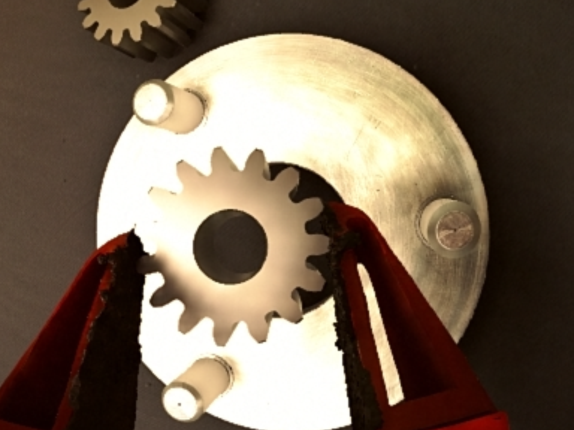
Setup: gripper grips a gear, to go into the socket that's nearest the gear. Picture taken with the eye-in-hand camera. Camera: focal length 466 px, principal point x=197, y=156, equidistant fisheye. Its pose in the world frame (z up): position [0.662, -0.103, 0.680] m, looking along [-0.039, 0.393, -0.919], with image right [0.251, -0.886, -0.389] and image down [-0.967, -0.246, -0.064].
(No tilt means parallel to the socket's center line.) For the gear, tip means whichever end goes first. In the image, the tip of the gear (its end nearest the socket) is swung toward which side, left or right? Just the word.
left
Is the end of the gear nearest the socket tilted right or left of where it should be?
left
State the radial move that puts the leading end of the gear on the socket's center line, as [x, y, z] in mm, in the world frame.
[-2.3, -1.7, 0.0]
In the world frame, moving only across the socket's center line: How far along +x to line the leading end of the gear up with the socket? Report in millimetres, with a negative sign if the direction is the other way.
-2
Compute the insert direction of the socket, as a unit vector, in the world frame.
[0.00, 0.00, -1.00]
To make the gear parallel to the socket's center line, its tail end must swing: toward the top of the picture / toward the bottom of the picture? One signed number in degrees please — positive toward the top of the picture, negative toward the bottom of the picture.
-5.5
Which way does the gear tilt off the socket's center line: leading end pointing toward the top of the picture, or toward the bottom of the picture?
Down
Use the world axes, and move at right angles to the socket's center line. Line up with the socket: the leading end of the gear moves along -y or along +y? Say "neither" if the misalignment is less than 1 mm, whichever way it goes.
-y
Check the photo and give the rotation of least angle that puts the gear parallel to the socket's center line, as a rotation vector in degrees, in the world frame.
[-9, -8, 0]
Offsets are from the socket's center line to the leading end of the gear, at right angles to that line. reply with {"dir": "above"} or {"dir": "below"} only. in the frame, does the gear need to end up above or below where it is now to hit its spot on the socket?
{"dir": "below"}
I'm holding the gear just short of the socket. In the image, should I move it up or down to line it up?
down
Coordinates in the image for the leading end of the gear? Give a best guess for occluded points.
x=242, y=244
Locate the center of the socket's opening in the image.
x=274, y=241
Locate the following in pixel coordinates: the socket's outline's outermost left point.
x=201, y=239
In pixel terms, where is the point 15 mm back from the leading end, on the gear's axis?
x=235, y=245
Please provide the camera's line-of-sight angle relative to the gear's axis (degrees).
6.0 degrees
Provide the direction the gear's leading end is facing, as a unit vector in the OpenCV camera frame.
[0.20, 0.16, 0.97]
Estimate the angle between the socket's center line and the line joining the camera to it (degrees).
14.8 degrees
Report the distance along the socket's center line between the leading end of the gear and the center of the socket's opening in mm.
Hard to tell when looking along the axis: about 25 to 42 mm. A look from the side would help.
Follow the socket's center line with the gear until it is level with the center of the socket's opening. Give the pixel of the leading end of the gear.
x=271, y=233
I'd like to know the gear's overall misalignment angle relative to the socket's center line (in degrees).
12.7 degrees
